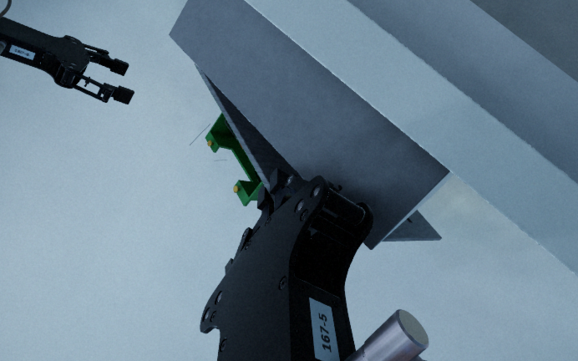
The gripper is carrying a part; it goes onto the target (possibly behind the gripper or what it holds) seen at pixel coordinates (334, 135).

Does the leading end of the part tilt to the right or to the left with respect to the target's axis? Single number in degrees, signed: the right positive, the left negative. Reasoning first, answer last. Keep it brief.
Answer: Leading end at (333, 159)
10 mm back along its center line: (326, 167)
If it were straight, that would be at (327, 167)
The difference has a component of 0.2 px to the left
At about 1.09 px/mm, that's 0.2 / 1.09 = 0.2 mm
Its tail end leans asin(0.2 / 10) = 1° that way, so its leading end points to the right
So: 1

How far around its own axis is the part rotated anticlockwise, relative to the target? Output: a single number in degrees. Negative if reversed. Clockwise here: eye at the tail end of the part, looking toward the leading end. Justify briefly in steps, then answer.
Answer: Across its leading end, its midline runs from (289, 102) to (395, 238)
Matched to the target, that would run from (273, 97) to (406, 234)
So it's rolled about 17° anticlockwise
So: 17

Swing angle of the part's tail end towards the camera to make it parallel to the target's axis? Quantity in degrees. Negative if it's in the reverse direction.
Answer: 0

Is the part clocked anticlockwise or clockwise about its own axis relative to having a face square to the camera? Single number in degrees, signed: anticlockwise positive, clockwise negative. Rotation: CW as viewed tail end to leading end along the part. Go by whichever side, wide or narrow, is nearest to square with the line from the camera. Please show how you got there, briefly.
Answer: Across its leading end, its midline runs from (289, 102) to (395, 238)
Square to the camera, that would run from (261, 95) to (408, 225)
So it's rolled about 33° anticlockwise
So: 33

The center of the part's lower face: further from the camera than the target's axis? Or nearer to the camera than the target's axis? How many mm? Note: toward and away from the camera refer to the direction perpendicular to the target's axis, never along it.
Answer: Hard to tell from this view: somewhere between 17.0 mm nearer and 0.0 mm. I'd look again from closer, or from another side.

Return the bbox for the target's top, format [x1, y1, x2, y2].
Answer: [166, 34, 433, 252]

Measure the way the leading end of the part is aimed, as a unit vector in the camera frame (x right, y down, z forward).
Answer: [0.61, -0.72, -0.31]

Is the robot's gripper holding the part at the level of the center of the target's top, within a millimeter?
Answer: No

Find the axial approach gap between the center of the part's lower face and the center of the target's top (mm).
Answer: 16.0 mm

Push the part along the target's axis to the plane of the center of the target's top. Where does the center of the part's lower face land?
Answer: (344, 146)

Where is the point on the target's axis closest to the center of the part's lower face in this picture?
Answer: (323, 148)
